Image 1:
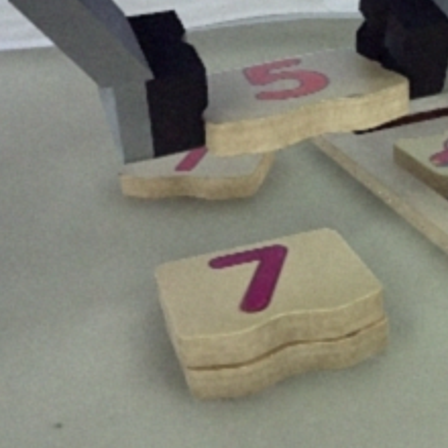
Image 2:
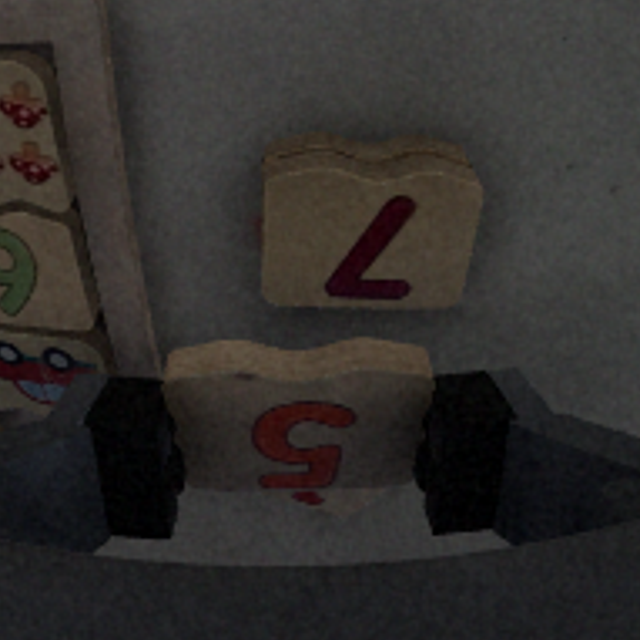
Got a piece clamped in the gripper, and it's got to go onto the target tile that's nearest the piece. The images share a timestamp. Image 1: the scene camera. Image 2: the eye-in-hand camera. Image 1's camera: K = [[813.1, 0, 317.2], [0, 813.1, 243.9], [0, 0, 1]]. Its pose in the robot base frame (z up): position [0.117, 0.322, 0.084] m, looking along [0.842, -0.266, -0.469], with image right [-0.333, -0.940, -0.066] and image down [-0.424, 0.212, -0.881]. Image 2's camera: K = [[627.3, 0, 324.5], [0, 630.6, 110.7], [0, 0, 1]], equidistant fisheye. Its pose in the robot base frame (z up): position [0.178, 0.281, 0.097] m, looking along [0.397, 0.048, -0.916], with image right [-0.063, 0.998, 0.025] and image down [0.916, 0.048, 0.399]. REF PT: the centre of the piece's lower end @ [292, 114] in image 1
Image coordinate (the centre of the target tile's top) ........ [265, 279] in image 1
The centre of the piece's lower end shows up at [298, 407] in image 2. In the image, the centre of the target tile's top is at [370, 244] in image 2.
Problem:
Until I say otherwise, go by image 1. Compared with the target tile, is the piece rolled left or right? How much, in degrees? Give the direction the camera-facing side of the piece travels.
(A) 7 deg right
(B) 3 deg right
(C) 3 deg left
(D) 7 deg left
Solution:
B
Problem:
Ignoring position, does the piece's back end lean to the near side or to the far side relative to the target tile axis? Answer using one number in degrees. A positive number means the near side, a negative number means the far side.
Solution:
1
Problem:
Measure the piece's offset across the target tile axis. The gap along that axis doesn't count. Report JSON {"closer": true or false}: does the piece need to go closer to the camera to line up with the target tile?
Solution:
{"closer": true}
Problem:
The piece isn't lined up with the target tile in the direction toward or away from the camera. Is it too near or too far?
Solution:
Too far
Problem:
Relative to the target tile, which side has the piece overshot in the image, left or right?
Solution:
Right
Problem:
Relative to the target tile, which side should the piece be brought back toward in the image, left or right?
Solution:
Left
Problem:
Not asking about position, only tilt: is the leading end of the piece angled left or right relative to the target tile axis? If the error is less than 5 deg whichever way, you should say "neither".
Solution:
neither
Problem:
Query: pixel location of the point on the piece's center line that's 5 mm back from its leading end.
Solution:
[290, 87]
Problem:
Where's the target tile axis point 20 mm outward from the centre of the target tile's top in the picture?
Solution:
[253, 173]
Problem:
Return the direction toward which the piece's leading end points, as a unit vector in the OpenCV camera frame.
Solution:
[0.08, 0.87, 0.49]
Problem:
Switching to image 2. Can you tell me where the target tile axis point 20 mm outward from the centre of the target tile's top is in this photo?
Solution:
[382, 327]
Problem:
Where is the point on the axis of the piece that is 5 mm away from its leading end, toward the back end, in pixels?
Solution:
[299, 433]
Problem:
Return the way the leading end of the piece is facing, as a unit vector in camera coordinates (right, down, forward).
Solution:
[-0.05, -0.38, 0.92]
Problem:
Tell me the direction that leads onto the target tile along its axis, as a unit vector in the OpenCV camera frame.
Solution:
[-0.03, -0.40, 0.92]
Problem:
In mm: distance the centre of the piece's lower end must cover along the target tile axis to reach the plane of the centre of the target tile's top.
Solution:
24.5 mm
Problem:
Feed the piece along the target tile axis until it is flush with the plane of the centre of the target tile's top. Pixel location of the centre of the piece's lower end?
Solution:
[299, 299]
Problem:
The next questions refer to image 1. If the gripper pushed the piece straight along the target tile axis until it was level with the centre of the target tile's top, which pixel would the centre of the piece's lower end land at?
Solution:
[303, 236]
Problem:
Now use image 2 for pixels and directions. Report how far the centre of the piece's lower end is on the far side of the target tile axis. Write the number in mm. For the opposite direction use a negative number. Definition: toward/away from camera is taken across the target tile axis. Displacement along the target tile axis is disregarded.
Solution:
11.0
